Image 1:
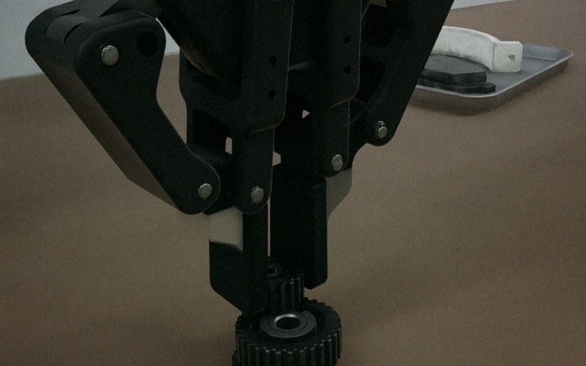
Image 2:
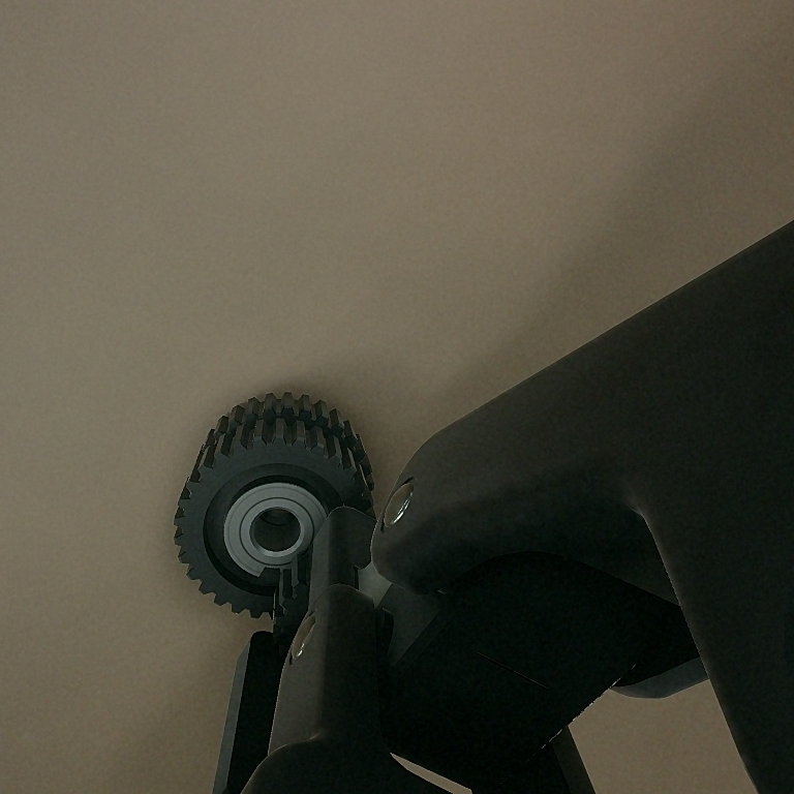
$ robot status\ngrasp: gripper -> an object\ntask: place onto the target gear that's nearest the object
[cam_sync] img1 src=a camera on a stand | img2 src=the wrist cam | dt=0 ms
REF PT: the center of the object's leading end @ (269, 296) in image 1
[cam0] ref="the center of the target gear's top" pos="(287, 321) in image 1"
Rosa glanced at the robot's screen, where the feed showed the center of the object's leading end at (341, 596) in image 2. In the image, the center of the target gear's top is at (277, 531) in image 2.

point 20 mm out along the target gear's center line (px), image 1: (285, 263)
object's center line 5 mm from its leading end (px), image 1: (269, 282)
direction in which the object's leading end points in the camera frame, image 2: [-0.14, -0.23, 0.96]
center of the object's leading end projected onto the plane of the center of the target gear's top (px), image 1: (269, 297)
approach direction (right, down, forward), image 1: [0.04, 0.92, 0.38]
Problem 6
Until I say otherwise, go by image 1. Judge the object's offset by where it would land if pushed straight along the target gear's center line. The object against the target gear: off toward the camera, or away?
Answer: away
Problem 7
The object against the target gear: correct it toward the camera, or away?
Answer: toward the camera
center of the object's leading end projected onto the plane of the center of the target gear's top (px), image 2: (341, 595)
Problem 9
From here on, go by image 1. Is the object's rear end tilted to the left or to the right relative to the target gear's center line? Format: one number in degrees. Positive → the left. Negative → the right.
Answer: 0
